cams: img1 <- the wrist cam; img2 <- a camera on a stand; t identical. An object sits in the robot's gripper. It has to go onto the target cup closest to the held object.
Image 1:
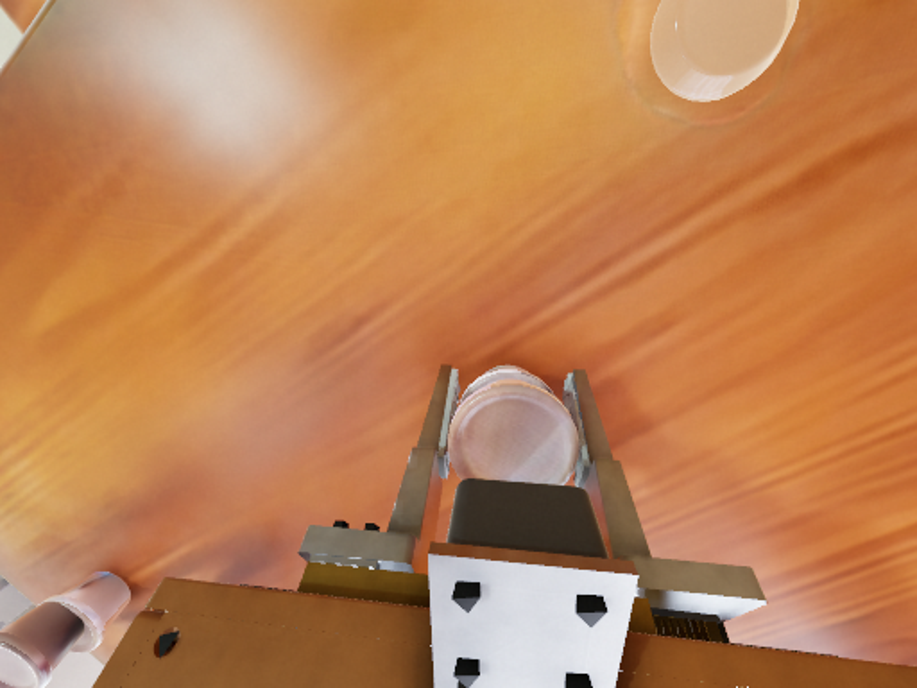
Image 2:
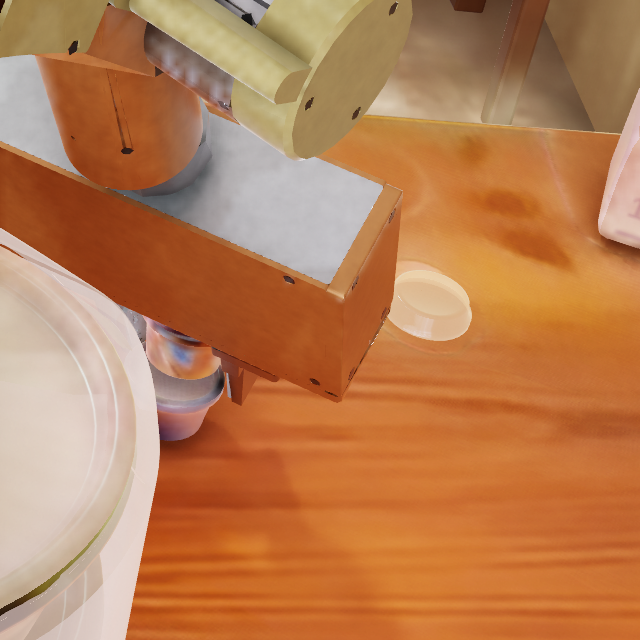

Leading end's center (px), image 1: (510, 415)
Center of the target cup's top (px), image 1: (508, 421)
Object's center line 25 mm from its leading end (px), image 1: (512, 447)
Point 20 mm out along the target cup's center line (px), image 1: (510, 449)
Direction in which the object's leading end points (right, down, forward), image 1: [0.12, -0.20, 0.97]
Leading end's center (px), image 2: (182, 357)
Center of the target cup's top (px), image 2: (175, 370)
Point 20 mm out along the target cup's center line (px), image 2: (183, 332)
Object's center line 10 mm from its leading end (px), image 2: (187, 337)
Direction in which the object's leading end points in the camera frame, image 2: [-0.23, 0.79, 0.56]
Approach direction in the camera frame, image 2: [-0.21, 0.75, 0.62]
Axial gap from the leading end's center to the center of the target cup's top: 3.8 mm
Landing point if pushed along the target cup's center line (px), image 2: (180, 364)
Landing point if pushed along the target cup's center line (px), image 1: (509, 411)
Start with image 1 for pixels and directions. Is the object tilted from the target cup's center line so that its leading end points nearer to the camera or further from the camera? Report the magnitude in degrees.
Further, 4 deg
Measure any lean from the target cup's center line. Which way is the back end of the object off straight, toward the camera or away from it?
Toward the camera, by 4°.
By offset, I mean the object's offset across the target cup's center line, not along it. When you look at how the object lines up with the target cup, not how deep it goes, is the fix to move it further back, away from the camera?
Yes
